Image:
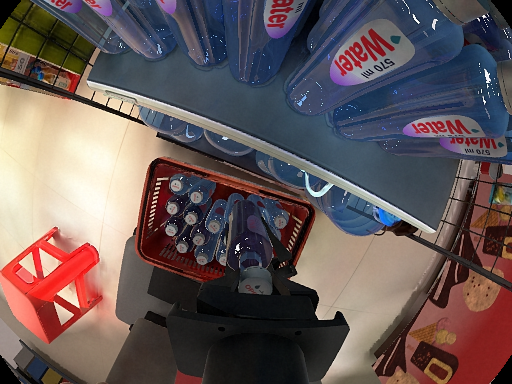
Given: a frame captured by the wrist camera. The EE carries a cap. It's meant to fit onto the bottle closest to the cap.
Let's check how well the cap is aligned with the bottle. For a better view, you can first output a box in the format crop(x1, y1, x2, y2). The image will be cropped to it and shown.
crop(220, 240, 320, 340)
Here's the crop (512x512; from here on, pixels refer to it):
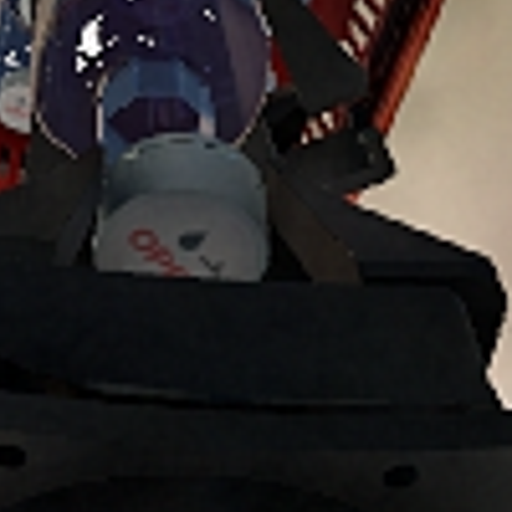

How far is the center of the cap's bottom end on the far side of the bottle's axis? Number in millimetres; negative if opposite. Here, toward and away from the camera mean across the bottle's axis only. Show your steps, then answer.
Leading end at (182, 201), bottle at (156, 139)
Gap along the axis ≈ 29.2 mm
Pushed straight on, it lands at (172, 127)
Its miss has a component of 9.8 px nearer to the camera
Scale that way ≈ 3.84 px/mm
Offset = 9.8 / 3.84 = 2.6 mm
Answer: -2.6

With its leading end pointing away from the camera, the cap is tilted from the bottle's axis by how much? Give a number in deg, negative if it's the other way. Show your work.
Leading end at (182, 201)
10 mm back along its center line: (181, 229)
If it were straight, that would be at (186, 230)
The difference has a component of 0.9 px nearer to the camera
At about 4.2 px/mm, that's 0.9 / 4.2 = 0.2 mm
Its rear end leans asin(0.2 / 10) = 1° that way, so its leading end points further from the camera
Answer: +1
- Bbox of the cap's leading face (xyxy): [100, 131, 264, 264]
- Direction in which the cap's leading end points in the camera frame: [0.01, -0.17, 0.99]
